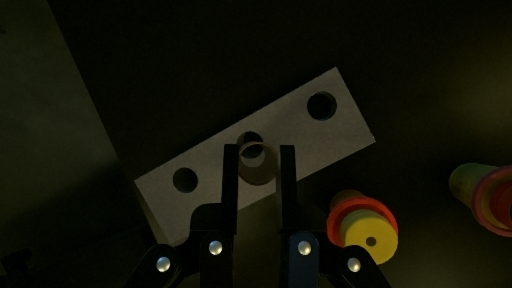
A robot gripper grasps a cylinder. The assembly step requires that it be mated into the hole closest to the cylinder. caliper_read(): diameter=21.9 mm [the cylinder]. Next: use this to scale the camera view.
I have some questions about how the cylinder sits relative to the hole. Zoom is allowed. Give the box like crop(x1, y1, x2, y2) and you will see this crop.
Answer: crop(200, 100, 310, 210)
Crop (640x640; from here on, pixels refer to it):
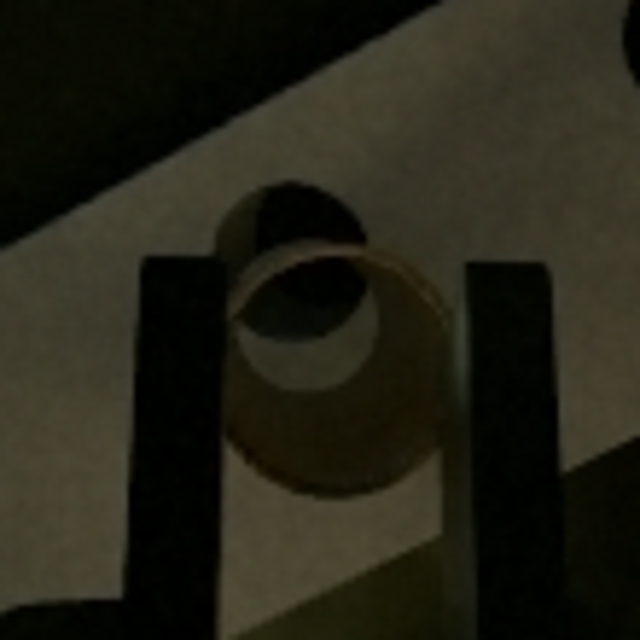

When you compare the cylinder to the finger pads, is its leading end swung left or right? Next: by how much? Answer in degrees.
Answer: 0°

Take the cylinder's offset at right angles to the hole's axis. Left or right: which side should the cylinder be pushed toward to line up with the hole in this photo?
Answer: left

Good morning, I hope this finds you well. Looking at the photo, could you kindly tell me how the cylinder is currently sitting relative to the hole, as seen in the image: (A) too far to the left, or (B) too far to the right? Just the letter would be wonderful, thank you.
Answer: B

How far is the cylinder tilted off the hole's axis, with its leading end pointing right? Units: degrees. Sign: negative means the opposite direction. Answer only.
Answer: -10

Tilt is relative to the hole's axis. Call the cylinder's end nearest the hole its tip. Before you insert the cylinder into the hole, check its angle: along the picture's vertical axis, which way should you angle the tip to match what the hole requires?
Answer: Up

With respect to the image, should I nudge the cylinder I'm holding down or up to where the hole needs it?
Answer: up

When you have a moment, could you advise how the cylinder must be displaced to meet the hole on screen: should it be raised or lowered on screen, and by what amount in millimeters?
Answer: Raised, 6.5 mm
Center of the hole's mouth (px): [290, 262]
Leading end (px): [306, 320]
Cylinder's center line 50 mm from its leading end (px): [320, 344]
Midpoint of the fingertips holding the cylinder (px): [340, 303]
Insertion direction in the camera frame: [0.14, -0.12, 0.98]

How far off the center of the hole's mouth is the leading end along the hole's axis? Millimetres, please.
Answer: Unclear from nearly end-on: roughly 5 to 29 mm. A side view would help.
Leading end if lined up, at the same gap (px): [277, 272]
